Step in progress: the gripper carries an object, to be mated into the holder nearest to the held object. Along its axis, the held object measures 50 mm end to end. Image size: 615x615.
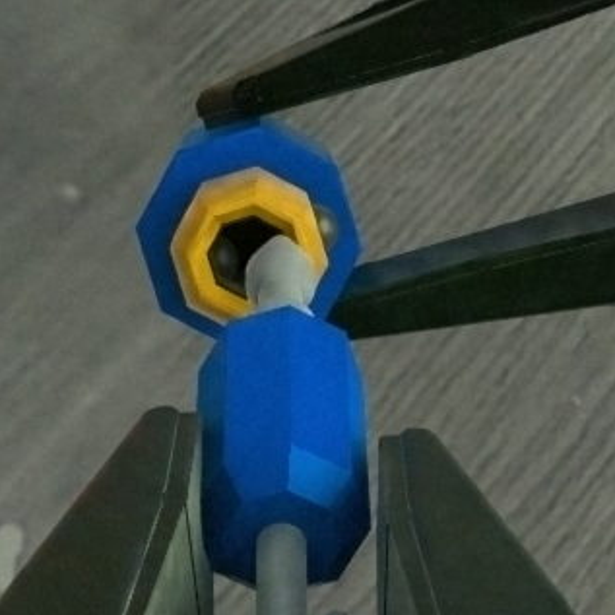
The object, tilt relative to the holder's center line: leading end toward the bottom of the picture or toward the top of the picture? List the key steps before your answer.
Leading end at (280, 245)
30 mm back along its center line: (281, 492)
If it were straight, that would be at (276, 308)
The difference has a component of 189.4 px toward the bottom of the picture
At about 18.26 px/mm, that's 189.4 / 18.26 = 10.4 mm
Its tail end leans asin(10.4 / 30) = 20° that way, so its leading end points toward the top of the picture
Answer: up
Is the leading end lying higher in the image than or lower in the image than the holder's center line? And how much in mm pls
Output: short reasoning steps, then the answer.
Leading end at (280, 245), holder at (249, 258)
Gap along the axis ≈ 23.8 mm
Pushed straight in, it lands at (282, 209)
Its miss has a component of 48.2 px toward the top of the picture
Scale that way ≈ 13.46 px/mm
Offset = 48.2 / 13.46 = 3.6 mm
Answer: higher, 3.6 mm
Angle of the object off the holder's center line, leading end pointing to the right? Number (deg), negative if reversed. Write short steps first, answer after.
Leading end at (280, 245)
30 mm back along its center line: (281, 492)
If it were straight, that would be at (276, 308)
The difference has a component of 3.4 px to the right
At about 18.5 px/mm, that's 3.4 / 18.5 = 0.2 mm
Its tail end leans asin(0.2 / 30) = 0° that way
Answer: 0
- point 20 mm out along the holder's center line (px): (244, 293)
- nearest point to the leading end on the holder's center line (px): (242, 300)
